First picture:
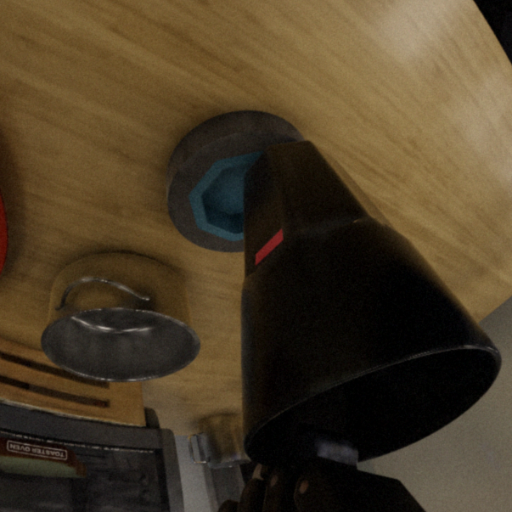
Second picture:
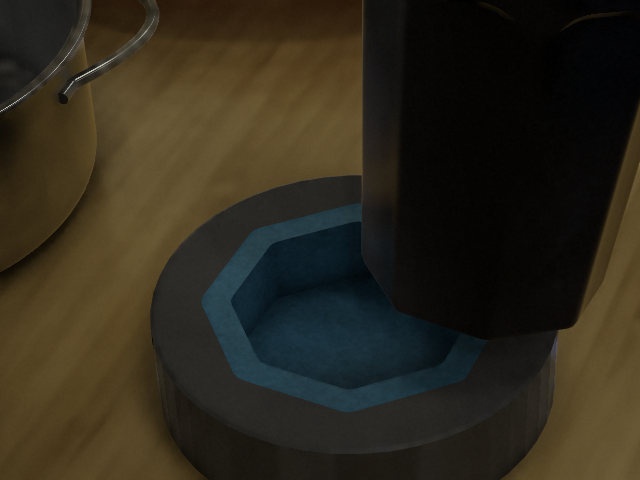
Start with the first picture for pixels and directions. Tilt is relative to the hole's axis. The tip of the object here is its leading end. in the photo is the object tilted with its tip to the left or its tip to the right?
right

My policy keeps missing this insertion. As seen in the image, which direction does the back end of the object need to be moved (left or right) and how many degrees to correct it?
Right, 3 degrees

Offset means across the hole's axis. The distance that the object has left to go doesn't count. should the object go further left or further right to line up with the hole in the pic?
further left

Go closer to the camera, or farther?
Farther.

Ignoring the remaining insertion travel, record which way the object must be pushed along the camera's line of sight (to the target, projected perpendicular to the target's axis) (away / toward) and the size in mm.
Away, 17 mm

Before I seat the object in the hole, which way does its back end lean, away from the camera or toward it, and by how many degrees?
Toward the camera, by 10 degrees.
